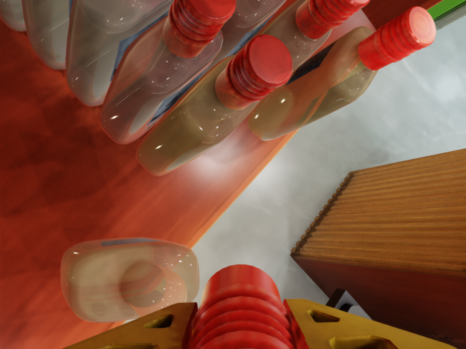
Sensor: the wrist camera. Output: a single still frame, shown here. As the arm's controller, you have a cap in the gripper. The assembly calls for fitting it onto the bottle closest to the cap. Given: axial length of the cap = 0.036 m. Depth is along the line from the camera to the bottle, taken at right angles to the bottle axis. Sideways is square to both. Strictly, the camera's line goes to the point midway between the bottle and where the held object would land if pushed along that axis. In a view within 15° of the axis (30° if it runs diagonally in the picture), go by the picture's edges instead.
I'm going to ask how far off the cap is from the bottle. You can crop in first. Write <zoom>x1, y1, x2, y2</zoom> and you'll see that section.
<zoom>90, 109, 330, 349</zoom>
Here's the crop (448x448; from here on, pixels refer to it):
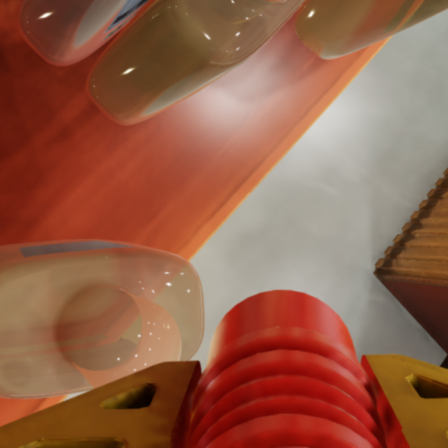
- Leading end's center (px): (281, 357)
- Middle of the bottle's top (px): (133, 350)
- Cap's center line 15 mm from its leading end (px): (284, 416)
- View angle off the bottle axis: 17°
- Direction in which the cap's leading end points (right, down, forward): [0.00, -0.14, 0.99]
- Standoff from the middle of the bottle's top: 37.7 mm
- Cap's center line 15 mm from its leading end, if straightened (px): (334, 378)
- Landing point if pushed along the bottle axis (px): (196, 323)
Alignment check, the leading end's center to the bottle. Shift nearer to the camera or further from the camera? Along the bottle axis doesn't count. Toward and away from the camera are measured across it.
Nearer
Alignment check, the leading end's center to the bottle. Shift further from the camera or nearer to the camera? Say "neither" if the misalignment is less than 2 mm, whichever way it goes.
Nearer
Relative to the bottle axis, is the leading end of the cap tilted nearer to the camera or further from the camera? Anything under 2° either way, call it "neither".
Further
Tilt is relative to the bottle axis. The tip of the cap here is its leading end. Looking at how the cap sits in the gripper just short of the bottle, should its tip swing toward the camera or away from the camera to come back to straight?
Its tip should swing 14° toward the camera.
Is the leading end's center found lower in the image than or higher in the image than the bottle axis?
Higher
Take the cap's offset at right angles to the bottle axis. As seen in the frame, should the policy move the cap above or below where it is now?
Below
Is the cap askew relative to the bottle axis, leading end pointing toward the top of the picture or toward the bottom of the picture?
Up
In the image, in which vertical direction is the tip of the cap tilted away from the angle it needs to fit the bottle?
Up
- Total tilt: 29°
